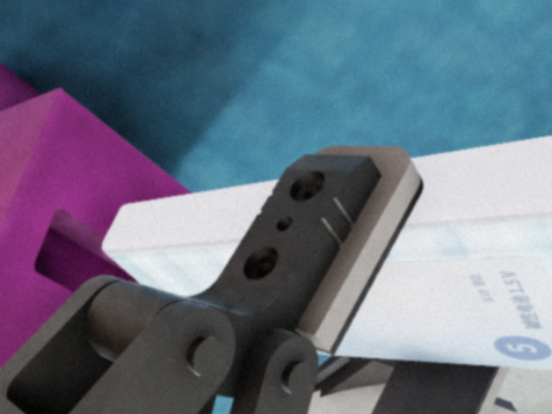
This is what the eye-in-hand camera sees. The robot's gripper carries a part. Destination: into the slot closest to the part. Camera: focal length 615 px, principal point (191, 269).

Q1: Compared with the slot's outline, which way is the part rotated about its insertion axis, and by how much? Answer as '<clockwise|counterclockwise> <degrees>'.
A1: clockwise 8.6
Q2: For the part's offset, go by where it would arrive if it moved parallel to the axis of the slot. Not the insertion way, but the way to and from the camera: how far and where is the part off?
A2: 3.8 mm too far from the camera
